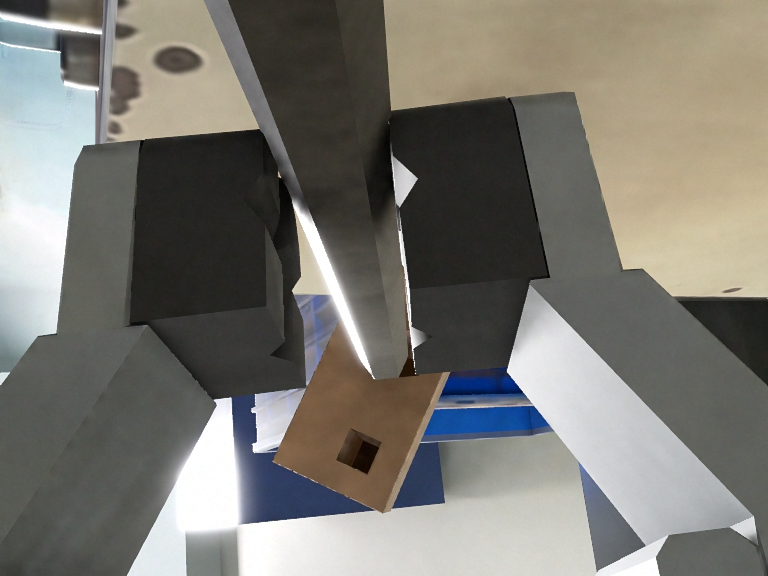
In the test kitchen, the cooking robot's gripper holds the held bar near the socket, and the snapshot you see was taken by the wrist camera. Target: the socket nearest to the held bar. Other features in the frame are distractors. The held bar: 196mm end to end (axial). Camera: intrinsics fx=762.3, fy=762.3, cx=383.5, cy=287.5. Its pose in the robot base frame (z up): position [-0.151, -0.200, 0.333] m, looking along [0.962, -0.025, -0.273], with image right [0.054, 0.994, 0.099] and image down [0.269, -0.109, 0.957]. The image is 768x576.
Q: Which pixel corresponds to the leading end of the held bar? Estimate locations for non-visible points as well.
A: (384, 358)
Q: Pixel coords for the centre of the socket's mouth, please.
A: (402, 353)
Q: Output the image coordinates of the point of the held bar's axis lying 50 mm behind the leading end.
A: (370, 303)
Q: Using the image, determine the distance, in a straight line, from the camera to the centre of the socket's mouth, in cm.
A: 17.9 cm
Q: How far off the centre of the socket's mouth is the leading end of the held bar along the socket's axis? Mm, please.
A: Can't tell exactly when looking along the axis: probably 6 to 25 mm. A side view would help.
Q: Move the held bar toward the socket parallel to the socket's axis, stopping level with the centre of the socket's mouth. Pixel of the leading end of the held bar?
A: (387, 369)
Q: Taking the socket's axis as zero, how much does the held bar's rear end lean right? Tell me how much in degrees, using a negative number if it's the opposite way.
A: 1
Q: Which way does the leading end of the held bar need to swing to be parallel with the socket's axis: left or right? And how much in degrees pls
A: Right, 1 deg
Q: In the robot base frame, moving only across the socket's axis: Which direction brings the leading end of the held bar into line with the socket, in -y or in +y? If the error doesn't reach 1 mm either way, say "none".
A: +y
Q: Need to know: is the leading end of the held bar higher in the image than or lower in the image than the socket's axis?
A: Lower
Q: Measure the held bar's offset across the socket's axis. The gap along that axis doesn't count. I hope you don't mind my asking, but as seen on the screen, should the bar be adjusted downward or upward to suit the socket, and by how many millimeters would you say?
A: Upward, 3.5 mm
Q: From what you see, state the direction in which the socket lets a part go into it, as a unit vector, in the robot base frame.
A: [1.00, 0.00, 0.00]
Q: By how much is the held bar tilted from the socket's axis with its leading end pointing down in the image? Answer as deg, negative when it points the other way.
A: -1
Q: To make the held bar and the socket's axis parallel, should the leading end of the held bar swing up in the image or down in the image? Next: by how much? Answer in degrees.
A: Down, 1 deg
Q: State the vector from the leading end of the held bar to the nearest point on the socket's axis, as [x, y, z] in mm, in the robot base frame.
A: [0.0, 3.7, -3.2]
